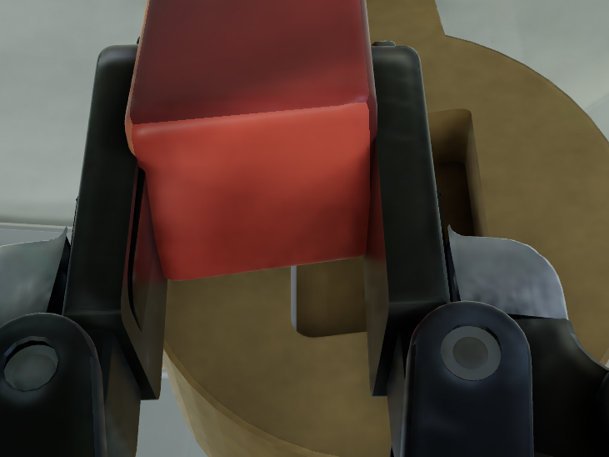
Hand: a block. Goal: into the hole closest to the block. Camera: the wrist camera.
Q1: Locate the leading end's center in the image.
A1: [271, 175]
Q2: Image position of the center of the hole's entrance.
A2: [387, 214]
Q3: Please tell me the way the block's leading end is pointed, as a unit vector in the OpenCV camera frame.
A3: [0.02, 0.78, 0.63]
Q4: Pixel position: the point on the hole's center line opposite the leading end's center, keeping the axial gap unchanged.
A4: [390, 89]
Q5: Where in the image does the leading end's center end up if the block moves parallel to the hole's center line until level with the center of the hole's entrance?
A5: [286, 294]
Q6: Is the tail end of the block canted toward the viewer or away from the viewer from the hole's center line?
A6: Away
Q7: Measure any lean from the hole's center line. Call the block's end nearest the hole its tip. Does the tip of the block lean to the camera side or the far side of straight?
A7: It leans to the camera side, by 11°.
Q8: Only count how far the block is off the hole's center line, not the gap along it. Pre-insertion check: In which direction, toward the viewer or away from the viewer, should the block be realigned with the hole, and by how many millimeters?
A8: Away from the viewer, 14 mm
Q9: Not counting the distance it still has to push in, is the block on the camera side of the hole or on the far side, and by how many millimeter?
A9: On the camera side, 14 mm.
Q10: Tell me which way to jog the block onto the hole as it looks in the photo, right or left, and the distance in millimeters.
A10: Right, 17 millimeters
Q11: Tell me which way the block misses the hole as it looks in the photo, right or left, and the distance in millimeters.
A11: Left, 17 millimeters
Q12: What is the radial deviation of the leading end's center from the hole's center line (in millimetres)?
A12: 22 mm
